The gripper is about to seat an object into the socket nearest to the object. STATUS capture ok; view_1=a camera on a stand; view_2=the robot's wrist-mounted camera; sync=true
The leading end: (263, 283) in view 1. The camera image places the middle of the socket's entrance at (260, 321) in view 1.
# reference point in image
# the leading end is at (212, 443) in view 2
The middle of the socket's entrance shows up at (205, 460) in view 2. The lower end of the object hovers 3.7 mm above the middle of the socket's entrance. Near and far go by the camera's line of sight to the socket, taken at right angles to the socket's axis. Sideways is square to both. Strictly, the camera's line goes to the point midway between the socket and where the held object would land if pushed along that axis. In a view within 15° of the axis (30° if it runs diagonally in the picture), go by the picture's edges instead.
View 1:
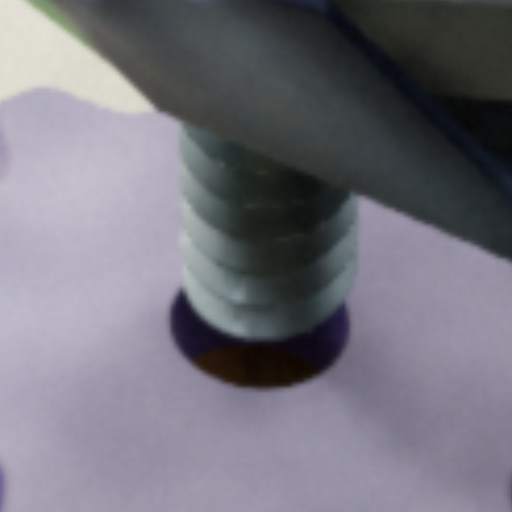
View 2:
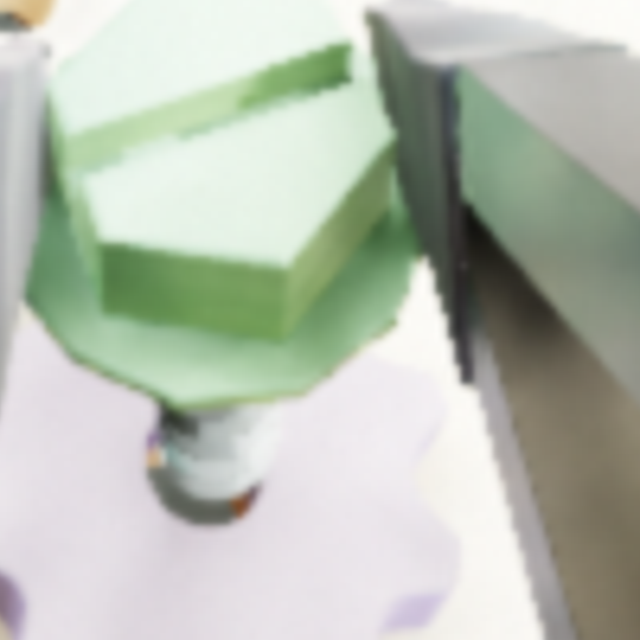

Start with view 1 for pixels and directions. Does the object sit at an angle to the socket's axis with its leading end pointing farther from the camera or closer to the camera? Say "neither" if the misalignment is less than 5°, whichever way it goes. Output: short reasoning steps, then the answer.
If it were straight, the object would be seen about 44° from end-on
It's seen about 33° from end-on
Its top leans 44 - 33 = 11° closer to the camera, so its leading end points farther from the camera
So: Farther
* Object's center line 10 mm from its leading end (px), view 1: (263, 201)
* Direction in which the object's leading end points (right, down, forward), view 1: [-0.04, 0.55, 0.83]
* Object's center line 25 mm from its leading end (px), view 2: (212, 315)
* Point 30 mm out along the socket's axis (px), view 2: (271, 310)
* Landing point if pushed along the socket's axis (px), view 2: (205, 460)
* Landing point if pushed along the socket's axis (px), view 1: (260, 321)
